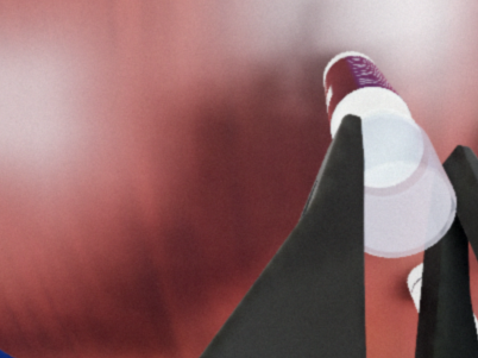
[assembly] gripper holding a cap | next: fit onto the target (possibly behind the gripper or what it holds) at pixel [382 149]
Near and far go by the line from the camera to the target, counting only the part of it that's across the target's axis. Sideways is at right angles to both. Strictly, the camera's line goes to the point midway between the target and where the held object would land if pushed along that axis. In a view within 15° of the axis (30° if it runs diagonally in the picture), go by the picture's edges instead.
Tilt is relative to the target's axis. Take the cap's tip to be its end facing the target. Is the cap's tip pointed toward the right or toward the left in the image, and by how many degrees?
Toward the right, 5°

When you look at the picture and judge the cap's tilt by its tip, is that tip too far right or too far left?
The tip is too far right.

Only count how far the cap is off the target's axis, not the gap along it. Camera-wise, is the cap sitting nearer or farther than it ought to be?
farther

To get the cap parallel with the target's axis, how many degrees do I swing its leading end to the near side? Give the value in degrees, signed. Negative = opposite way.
-5

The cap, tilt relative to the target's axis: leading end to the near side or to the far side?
near side
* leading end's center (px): [384, 158]
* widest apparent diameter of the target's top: 86 px
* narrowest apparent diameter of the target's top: 78 px
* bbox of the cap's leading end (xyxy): [335, 114, 432, 199]
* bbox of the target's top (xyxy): [338, 108, 424, 188]
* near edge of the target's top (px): [365, 111]
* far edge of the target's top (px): [397, 184]
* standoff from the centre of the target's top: 2 mm
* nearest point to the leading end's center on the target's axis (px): [383, 153]
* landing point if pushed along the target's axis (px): [383, 155]
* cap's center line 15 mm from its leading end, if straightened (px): [395, 183]
